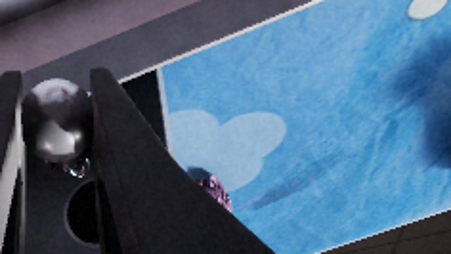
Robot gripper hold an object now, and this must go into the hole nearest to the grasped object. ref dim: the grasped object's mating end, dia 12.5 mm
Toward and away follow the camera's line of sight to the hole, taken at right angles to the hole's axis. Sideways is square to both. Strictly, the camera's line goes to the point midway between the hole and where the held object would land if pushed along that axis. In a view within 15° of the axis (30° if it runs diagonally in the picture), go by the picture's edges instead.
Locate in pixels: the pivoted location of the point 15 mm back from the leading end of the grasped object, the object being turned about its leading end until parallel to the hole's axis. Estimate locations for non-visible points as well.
(59, 128)

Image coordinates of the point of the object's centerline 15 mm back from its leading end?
(59, 124)

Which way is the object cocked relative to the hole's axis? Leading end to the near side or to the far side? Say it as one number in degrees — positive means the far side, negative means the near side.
-3

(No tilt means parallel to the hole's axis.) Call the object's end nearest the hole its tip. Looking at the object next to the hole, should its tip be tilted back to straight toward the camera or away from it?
Its tip should be tilted back away from the camera.

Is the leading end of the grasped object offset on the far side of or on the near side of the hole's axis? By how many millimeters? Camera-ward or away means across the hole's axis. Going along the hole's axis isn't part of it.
9.7 mm to the near side

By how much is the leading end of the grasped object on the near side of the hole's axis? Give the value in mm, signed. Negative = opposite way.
9.7

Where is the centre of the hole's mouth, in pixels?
(98, 210)

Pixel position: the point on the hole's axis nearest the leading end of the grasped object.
(65, 134)

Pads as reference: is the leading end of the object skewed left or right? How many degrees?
14 degrees right

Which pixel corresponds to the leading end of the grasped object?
(80, 176)

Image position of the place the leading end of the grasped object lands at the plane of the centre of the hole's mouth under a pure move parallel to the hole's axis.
(113, 251)
